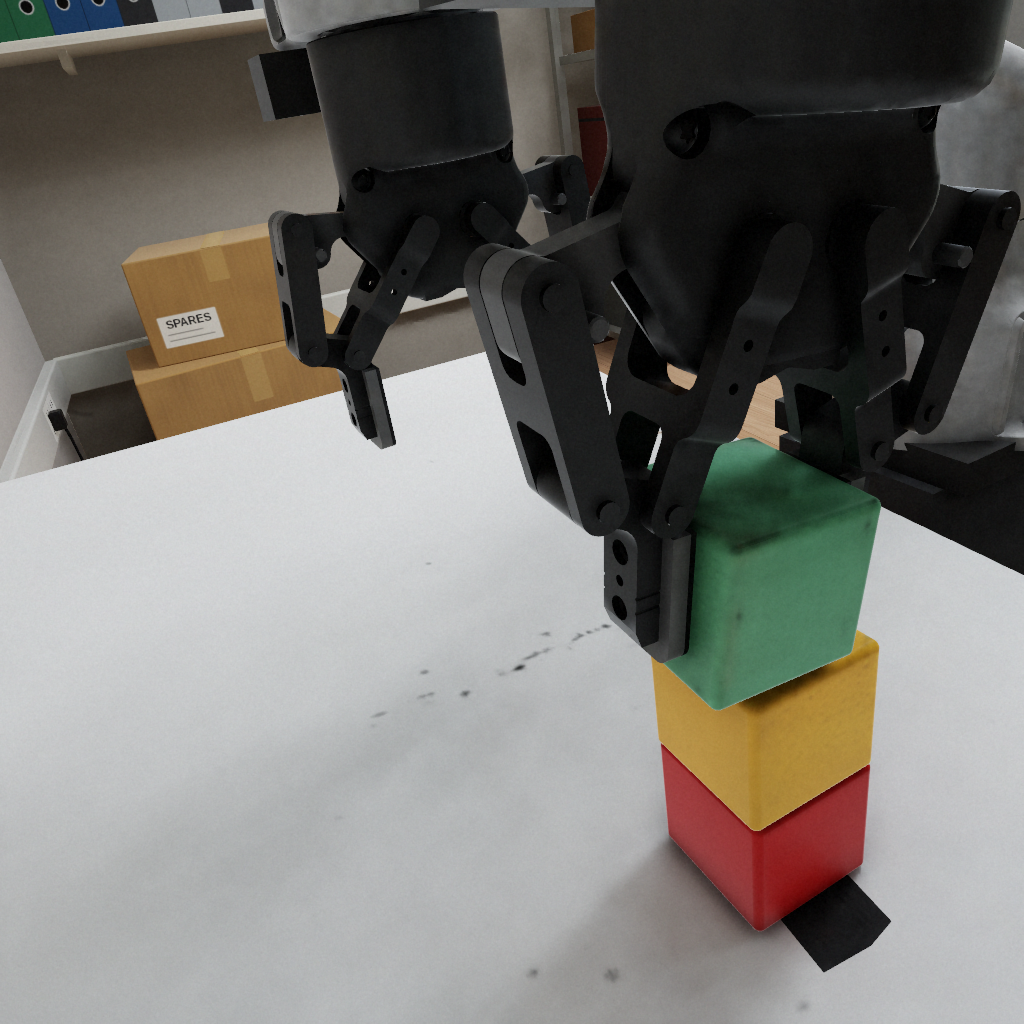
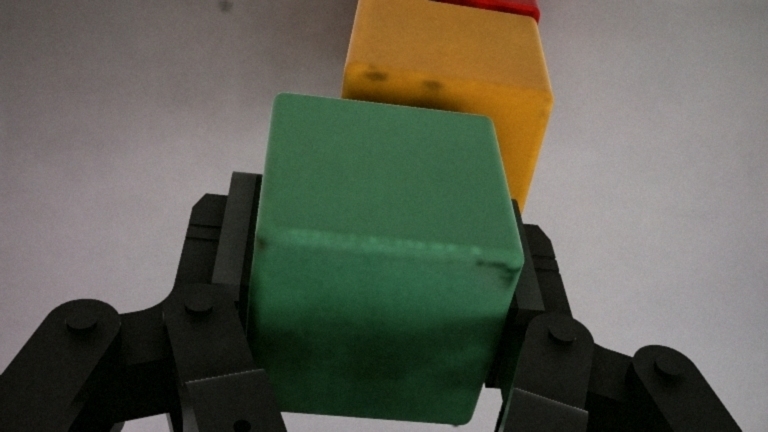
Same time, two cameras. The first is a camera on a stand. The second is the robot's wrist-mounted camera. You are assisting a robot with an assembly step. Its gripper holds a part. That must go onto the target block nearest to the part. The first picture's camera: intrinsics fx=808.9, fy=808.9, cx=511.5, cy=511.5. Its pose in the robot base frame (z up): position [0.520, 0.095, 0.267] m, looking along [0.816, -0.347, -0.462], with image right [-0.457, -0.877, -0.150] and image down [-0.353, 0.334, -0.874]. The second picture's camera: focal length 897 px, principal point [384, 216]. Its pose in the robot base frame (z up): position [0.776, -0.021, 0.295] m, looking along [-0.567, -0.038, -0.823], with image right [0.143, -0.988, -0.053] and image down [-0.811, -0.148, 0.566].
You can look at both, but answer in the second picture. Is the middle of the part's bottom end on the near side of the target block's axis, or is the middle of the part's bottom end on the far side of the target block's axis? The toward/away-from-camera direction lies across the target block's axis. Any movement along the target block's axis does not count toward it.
far side
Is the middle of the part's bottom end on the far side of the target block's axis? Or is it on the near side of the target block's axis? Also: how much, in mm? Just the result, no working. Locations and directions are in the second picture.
far side, 1 mm
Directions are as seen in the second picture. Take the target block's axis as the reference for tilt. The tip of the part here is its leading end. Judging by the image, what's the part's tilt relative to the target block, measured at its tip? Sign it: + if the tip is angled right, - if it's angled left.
-5°
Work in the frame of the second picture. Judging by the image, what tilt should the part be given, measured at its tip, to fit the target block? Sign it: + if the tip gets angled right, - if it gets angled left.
5°
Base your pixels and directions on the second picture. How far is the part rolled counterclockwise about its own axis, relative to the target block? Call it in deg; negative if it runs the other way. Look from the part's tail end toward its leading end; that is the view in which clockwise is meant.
-1
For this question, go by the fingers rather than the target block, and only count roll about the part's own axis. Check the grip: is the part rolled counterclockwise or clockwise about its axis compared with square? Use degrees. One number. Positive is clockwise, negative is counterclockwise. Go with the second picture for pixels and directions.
1
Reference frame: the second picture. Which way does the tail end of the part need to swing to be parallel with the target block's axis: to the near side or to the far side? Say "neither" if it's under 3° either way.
near side
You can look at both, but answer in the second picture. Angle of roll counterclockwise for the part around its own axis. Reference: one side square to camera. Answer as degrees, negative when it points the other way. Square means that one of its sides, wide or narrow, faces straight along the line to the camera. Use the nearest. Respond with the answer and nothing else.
-10
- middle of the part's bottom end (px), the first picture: [726, 636]
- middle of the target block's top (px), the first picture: [759, 633]
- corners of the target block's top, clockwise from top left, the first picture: [646, 626], [763, 571], [882, 640], [753, 710]
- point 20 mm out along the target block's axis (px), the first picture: [758, 575]
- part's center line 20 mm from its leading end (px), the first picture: [733, 576]
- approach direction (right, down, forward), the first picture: [0.15, 0.87, 0.46]
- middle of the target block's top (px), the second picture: [432, 171]
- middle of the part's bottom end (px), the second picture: [369, 188]
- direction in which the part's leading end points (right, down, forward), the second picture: [-0.03, -0.62, 0.78]
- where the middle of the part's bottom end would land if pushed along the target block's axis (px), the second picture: [371, 172]
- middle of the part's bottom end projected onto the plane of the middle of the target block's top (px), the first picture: [727, 656]
